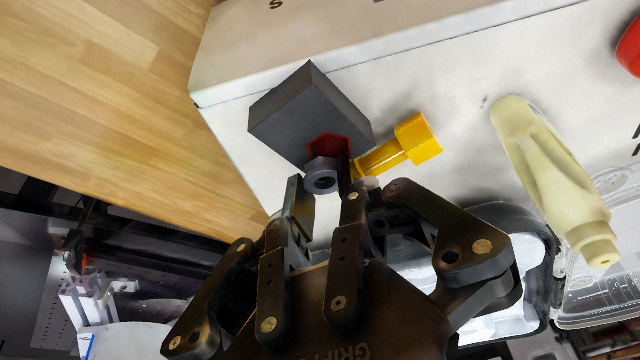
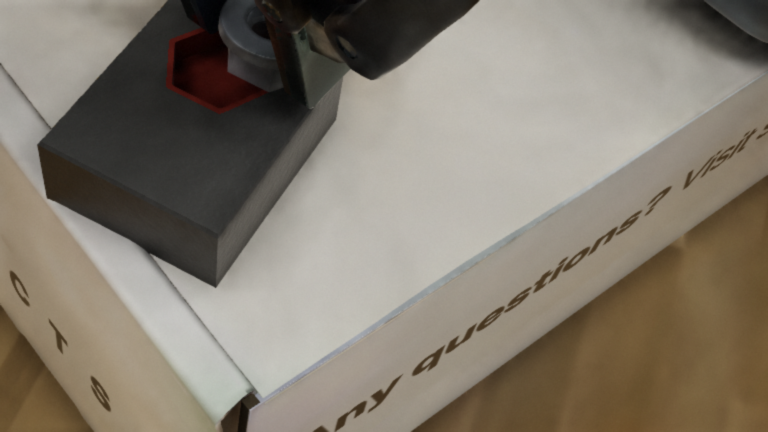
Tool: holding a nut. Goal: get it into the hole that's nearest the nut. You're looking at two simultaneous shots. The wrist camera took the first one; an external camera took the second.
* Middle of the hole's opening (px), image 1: (329,149)
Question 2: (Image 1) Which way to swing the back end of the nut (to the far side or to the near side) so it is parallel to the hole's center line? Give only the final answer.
Near side
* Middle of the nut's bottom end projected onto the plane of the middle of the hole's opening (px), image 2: (267,71)
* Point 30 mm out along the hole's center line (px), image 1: (334,190)
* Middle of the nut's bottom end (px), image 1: (321,166)
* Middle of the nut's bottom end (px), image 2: (268,60)
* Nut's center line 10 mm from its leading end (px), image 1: (324,180)
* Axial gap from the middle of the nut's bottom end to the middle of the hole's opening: 4 mm
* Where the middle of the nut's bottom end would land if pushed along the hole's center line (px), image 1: (320,161)
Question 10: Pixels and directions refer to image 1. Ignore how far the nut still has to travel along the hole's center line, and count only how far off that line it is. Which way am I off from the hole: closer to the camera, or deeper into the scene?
Deeper into the scene.
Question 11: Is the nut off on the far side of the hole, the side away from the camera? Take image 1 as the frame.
Yes
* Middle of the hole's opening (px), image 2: (221,65)
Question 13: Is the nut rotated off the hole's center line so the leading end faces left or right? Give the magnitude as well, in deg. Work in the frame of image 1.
Left, 4°
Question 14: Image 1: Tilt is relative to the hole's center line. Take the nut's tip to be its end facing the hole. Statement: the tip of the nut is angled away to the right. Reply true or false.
false
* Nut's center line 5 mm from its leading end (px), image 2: (270,44)
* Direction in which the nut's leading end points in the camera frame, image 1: [-0.16, -0.80, 0.57]
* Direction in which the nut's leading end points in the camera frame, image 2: [-0.18, 0.63, 0.76]
